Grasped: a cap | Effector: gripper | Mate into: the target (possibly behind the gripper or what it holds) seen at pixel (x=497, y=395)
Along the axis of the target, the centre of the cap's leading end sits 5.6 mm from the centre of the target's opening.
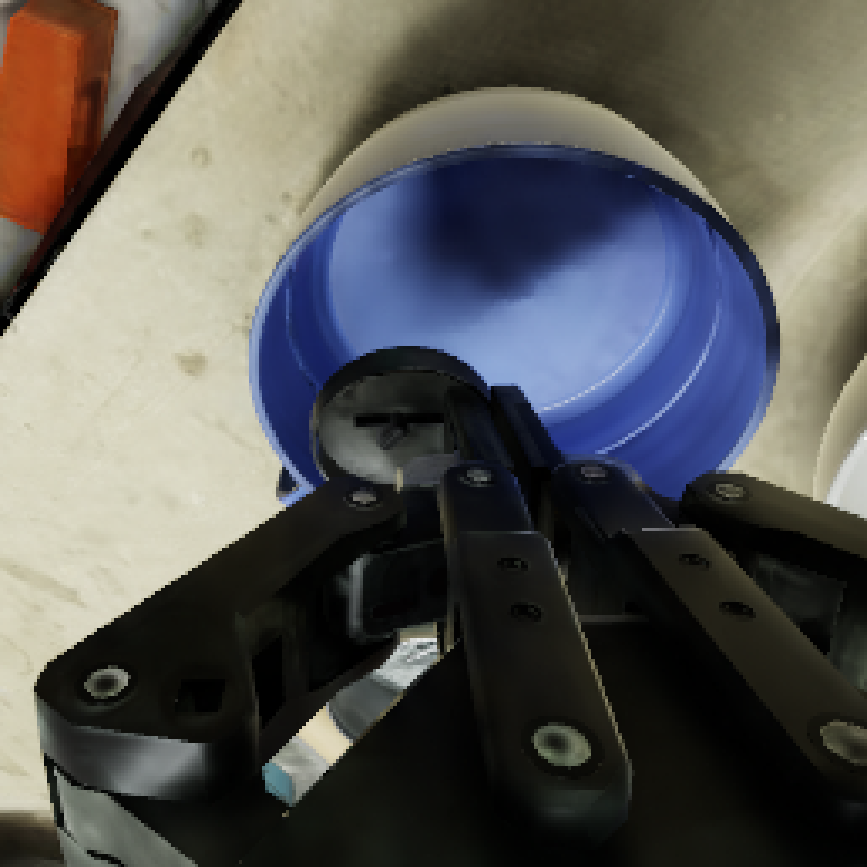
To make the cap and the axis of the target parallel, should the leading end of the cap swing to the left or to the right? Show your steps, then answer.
Leading end at (401, 418)
10 mm back along its center line: (406, 450)
If it were straight, that would be at (398, 449)
The difference has a component of 7.2 px to the right
At about 4.98 px/mm, that's 7.2 / 4.98 = 1.4 mm
Its rear end leans asin(1.4 / 10) = 8° that way, so its leading end points to the left
=> Right
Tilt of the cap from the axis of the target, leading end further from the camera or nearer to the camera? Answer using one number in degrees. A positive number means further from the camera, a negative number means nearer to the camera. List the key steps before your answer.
If it were straight, the cap would be seen about 40° from end-on
It's seen about 41° from end-on
Its rear end leans 41 - 40 = 1° further from the camera, so its leading end points nearer to the camera
=> -1
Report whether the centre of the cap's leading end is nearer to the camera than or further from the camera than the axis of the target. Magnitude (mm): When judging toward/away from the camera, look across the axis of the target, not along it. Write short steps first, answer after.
Leading end at (401, 418), target at (497, 395)
Gap along the axis ≈ 5.6 mm
Pushed straight in, it lands at (403, 401)
Its miss has a component of 8.5 px further from the camera
Scale that way ≈ 3.68 px/mm
Offset = 8.5 / 3.68 = 2.3 mm
=> Further, 2.3 mm
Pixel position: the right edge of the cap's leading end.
(493, 411)
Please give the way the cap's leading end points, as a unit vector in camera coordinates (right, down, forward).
[-0.01, -0.64, 0.77]
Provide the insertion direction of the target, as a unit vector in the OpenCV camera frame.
[0.13, -0.63, 0.77]
